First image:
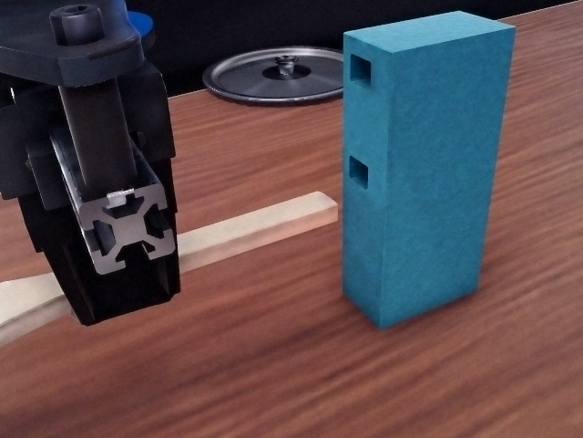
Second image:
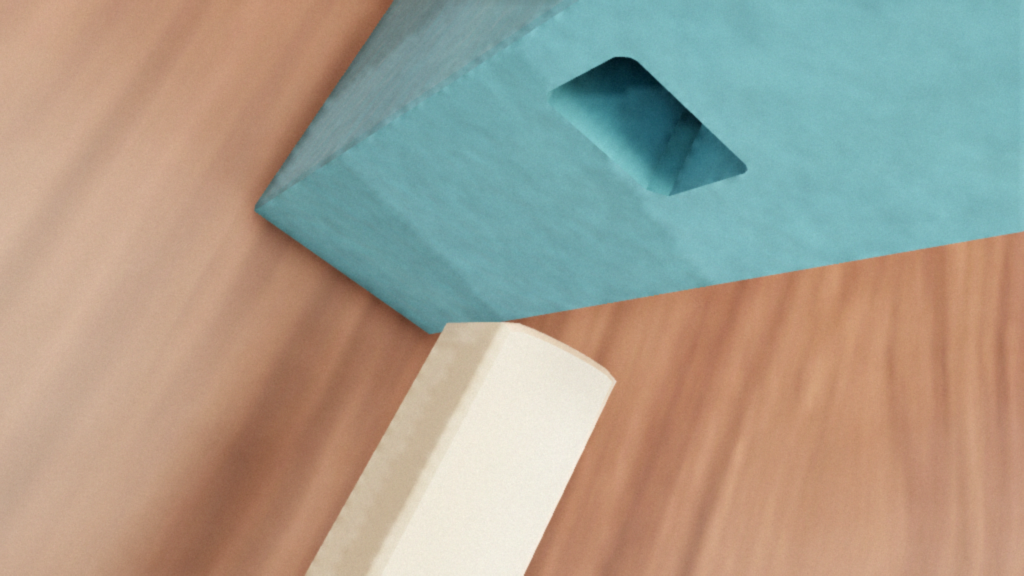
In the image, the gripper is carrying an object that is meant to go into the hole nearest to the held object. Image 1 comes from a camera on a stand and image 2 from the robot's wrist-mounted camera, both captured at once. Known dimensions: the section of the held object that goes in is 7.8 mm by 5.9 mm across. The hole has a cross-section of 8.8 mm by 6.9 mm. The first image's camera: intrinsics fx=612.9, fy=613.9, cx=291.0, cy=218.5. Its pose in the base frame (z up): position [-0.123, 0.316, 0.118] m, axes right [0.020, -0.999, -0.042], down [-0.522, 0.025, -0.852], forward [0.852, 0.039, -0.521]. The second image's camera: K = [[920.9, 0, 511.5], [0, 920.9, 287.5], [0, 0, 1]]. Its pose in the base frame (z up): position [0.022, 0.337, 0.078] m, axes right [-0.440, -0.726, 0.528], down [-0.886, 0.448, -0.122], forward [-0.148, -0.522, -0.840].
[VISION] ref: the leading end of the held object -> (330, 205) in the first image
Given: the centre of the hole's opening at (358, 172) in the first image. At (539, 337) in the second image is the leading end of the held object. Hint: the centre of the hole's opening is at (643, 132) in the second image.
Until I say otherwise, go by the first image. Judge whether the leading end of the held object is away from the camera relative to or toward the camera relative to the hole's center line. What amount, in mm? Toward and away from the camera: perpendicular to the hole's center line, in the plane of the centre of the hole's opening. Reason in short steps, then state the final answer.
The first image: leading end at (330, 205), hole at (358, 172)
The second image: leading end at (539, 337), hole at (643, 132)
Let g be the gap along the axis, d the offset away from the first image's camera, and s the offset downward in the first image
s ≈ 6.0 mm
In the first image it looks 8.9 mm out along the axis: 0.87 g + 0.49 d - 0.01 s = 8.9
In the second image it looks -0.2 mm across the axis (right is positive): -1.0 d + 0.09 s = -0.2
Solving: g = 9.9 mm, d = 0.7 mm
Answer: away, 0.7 mm
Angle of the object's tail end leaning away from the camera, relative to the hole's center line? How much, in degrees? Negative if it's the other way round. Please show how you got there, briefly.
If it were straight, the object would be seen about 64° from end-on
It's seen about 64° from end-on
Its tail end leans 64 - 64 = 0°
Answer: 0
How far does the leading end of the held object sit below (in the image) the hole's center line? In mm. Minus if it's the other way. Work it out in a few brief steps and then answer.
Leading end at (330, 205), hole at (358, 172)
Gap along the axis ≈ 9.9 mm
Pushed straight in, it lands at (363, 195)
Its miss has a component of 23.1 px down in the image
Scale that way ≈ 3.86 px/mm
Offset = 23.1 / 3.86 = 6.0 mm
Answer: +6.0
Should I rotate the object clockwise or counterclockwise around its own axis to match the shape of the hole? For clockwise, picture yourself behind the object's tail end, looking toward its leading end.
counterclockwise
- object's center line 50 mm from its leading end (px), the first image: (138, 267)
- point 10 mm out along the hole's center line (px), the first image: (325, 182)
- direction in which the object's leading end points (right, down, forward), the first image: [0.88, -0.28, 0.37]
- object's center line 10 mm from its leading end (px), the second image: (451, 515)
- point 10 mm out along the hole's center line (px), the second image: (562, 298)
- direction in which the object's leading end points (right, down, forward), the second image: [0.43, -0.82, 0.37]
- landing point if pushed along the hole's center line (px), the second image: (613, 187)
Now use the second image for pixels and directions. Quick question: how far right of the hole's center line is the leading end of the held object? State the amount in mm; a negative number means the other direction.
-0.2
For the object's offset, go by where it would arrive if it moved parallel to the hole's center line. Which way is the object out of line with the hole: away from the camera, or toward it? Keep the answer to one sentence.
It is out of line away from the camera.
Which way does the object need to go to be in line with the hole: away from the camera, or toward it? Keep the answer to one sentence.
It needs to go toward the camera.
